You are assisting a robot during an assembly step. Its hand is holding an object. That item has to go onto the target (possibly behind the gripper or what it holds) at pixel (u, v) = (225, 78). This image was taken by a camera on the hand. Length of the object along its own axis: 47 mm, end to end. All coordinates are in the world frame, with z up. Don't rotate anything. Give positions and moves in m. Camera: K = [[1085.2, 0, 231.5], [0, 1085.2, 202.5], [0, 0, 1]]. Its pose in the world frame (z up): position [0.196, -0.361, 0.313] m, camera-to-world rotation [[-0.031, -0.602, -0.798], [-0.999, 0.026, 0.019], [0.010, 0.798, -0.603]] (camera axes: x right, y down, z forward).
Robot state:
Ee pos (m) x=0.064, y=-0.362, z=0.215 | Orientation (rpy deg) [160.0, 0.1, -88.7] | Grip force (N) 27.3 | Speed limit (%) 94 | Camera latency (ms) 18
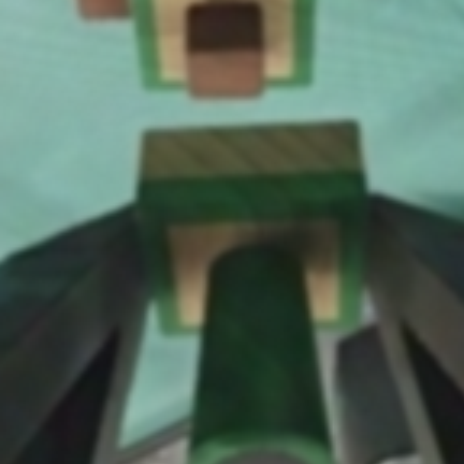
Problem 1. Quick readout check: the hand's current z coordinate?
0.215
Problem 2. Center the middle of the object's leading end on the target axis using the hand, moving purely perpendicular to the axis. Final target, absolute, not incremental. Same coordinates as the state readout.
x=0.064, y=-0.358, z=0.215
